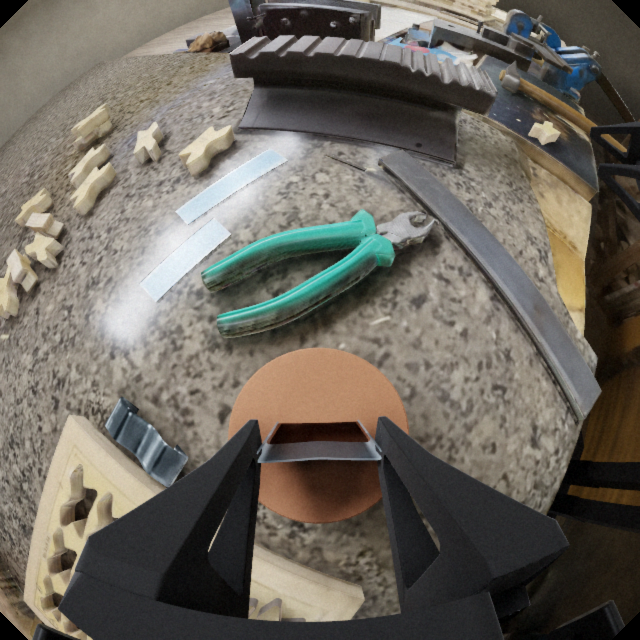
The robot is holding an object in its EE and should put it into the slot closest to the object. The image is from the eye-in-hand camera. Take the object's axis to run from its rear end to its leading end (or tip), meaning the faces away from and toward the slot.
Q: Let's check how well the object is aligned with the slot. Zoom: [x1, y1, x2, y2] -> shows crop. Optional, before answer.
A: [210, 310, 430, 530]
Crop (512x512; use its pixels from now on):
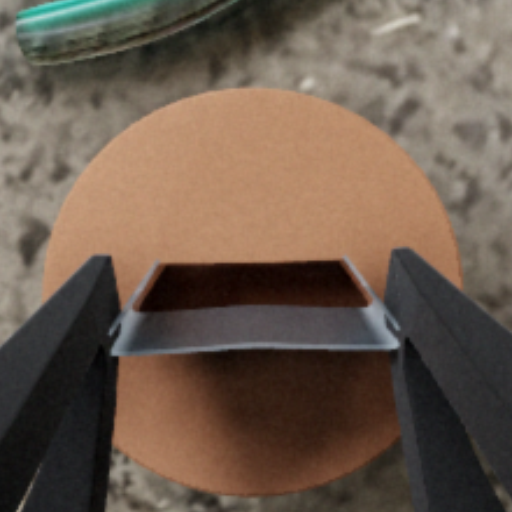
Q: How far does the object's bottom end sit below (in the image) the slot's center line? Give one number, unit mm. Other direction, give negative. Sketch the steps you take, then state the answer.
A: Leading end at (251, 287), slot at (252, 295)
Gap along the axis ≈ 3.1 mm
Pushed straight in, it lands at (252, 286)
Its miss has a component of 9.1 px up in the image
Scale that way ≈ 5.18 px/mm
Offset = 9.1 / 5.18 = 1.8 mm
=> -1.8
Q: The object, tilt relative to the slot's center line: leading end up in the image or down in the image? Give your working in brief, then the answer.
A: Leading end at (251, 287)
20 mm back along its center line: (253, 317)
If it were straight, that would be at (250, 293)
The difference has a component of 25.1 px down in the image
At about 6.23 px/mm, that's 25.1 / 6.23 = 4.0 mm
Its rear end leans asin(4.0 / 20) = 12° that way, so its leading end points up in the image
=> up
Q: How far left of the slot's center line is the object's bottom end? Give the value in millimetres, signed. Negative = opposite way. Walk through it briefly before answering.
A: Leading end at (251, 287), slot at (252, 295)
Gap along the axis ≈ 3.1 mm
Pushed straight in, it lands at (252, 286)
Its miss has a component of 0.2 px left
Scale that way ≈ 5.32 px/mm
Offset = 0.2 / 5.32 = 0.0 mm
=> 0.0
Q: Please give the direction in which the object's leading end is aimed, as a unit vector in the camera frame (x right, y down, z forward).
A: [-0.02, 0.13, 0.99]
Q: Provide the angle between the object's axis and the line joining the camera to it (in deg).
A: 14
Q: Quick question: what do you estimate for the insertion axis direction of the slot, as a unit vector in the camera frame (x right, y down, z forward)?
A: [0.01, 0.33, 0.94]
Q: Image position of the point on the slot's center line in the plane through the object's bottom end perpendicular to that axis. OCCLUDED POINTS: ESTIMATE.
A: (252, 296)
